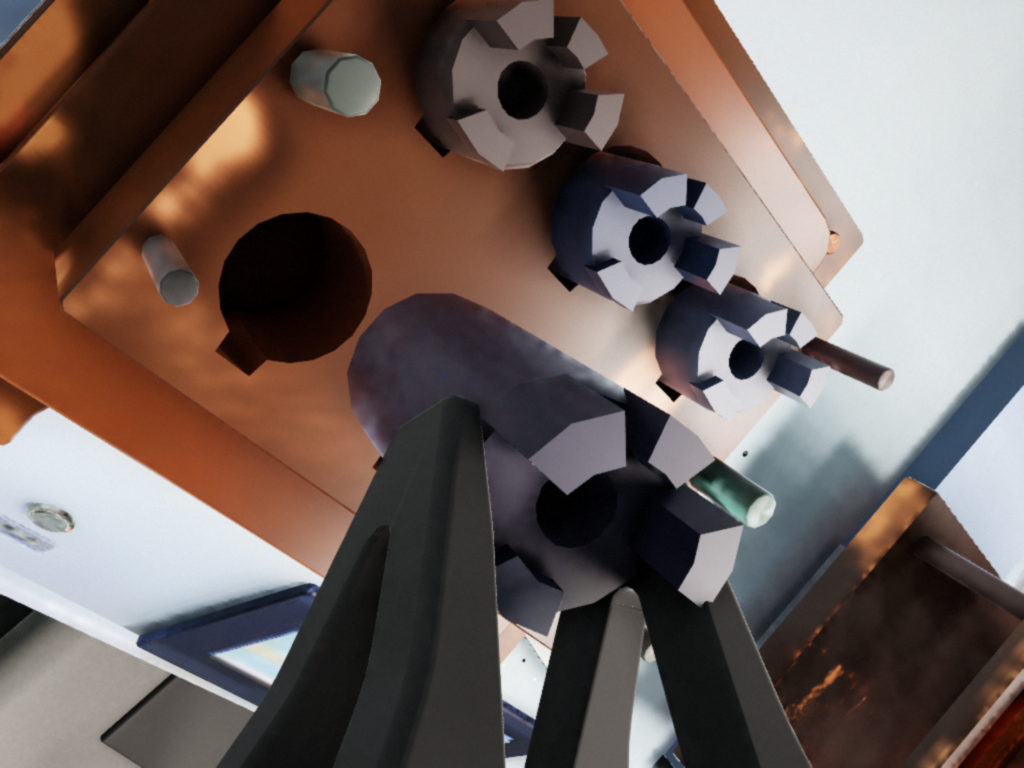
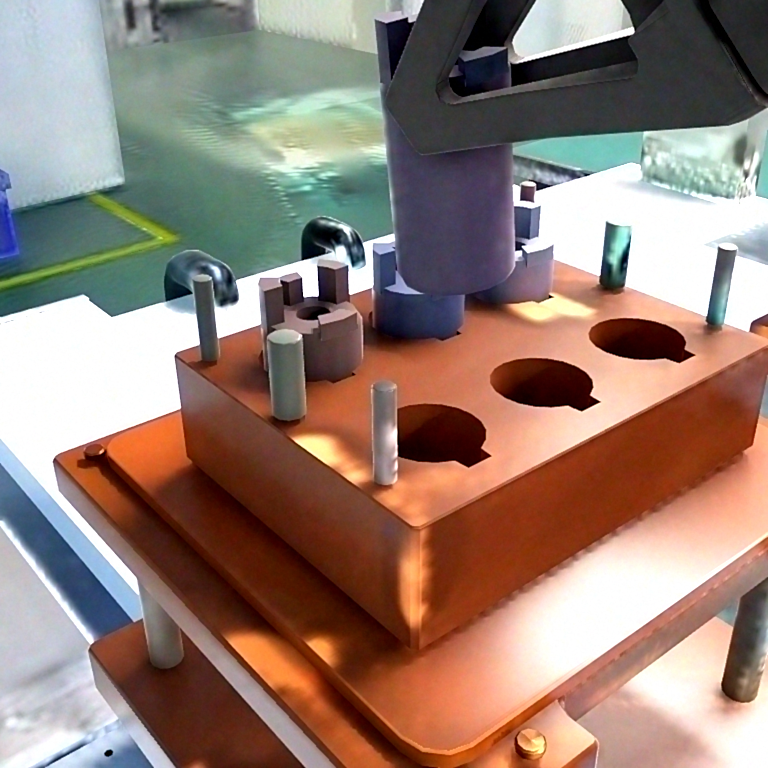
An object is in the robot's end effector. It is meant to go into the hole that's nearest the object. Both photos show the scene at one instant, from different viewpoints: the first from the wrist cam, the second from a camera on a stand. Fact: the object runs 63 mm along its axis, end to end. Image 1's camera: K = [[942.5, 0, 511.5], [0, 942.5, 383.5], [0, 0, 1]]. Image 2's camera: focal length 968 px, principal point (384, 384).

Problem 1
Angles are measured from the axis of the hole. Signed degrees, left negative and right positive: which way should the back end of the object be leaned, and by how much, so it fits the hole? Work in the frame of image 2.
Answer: +4.4°

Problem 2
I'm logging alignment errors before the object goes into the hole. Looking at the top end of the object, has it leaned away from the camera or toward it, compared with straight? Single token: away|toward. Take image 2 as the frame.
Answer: toward

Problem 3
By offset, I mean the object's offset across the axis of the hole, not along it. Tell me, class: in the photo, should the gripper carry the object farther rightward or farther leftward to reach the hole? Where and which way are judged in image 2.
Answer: It should carry it farther leftward.

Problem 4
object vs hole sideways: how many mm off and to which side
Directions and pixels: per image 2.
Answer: 4.2 mm, right

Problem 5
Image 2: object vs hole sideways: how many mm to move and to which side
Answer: 4.2 mm, left

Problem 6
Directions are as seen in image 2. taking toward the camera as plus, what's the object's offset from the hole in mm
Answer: -13.0 mm

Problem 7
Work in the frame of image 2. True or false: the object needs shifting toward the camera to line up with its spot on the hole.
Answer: True

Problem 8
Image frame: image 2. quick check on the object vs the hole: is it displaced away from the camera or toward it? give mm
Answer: away from the camera, 13.0 mm
